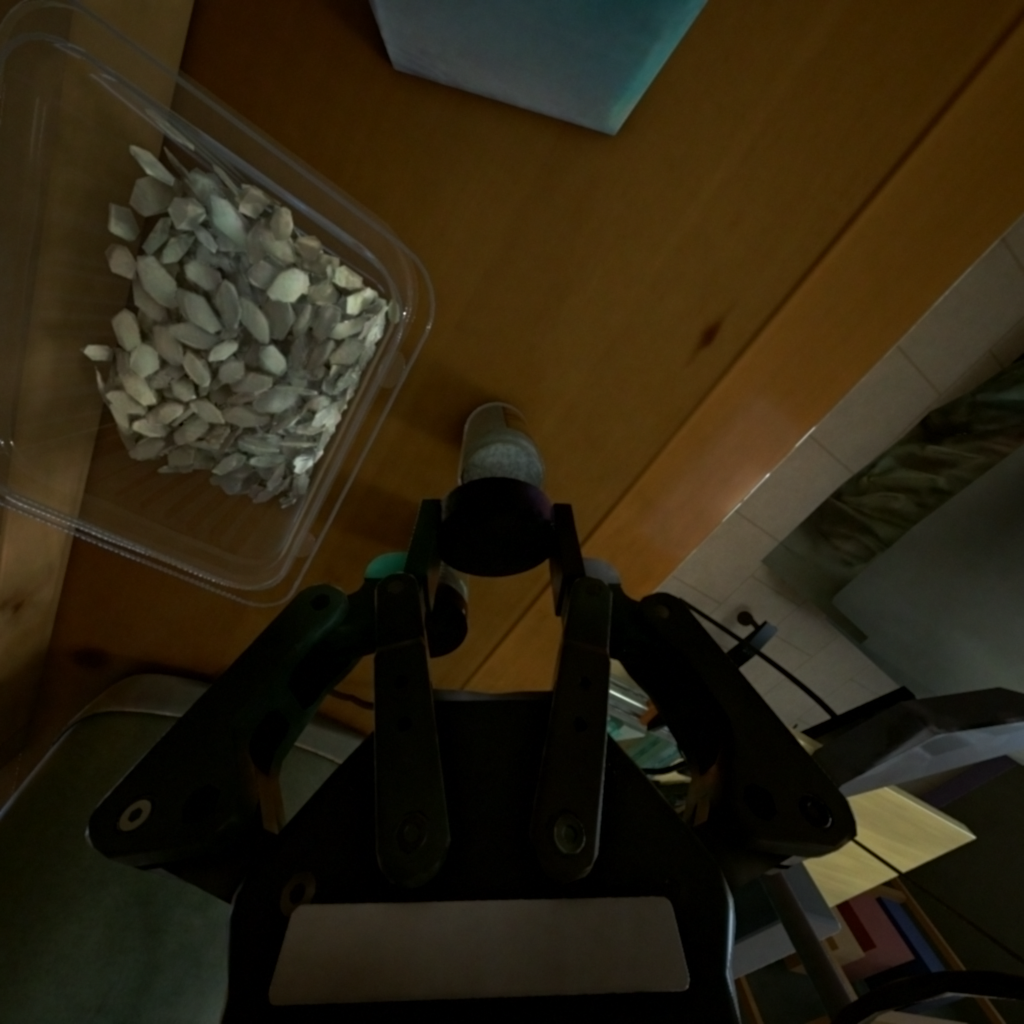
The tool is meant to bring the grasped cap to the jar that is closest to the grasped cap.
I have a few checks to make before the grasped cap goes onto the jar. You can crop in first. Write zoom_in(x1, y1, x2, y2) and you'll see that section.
zoom_in(380, 410, 630, 660)
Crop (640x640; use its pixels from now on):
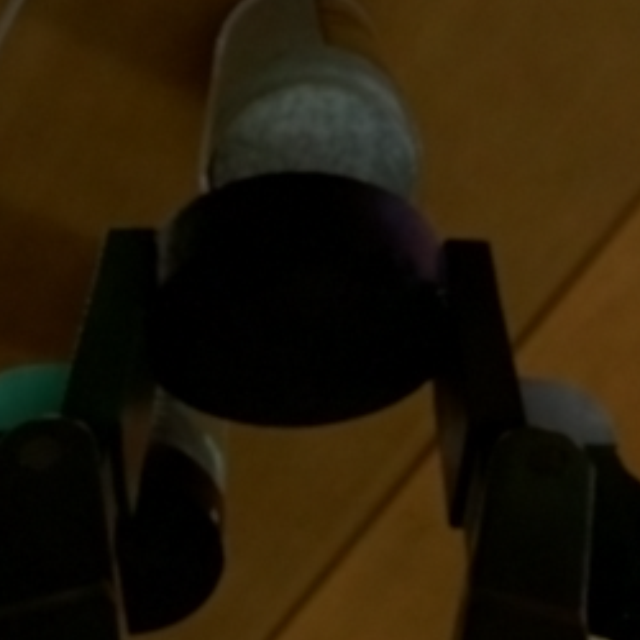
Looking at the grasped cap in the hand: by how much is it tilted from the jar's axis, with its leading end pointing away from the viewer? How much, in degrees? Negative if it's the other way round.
-23
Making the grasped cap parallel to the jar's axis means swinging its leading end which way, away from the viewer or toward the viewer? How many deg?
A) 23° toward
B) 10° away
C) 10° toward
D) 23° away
D
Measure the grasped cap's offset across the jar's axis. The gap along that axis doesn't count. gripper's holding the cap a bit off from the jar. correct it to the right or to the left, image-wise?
to the right
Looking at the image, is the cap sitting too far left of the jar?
Yes
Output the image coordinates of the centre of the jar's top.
[312, 181]
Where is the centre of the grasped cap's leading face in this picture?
[295, 277]
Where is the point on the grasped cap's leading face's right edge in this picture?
[444, 266]
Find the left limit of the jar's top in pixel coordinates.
[211, 190]
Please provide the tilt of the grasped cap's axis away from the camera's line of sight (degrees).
50°
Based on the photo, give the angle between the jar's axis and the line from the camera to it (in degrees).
22°
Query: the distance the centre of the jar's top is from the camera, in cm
18.2 cm
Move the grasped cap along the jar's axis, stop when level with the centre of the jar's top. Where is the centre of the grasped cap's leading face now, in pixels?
[289, 183]
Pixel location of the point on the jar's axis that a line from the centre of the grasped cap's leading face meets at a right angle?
[324, 275]
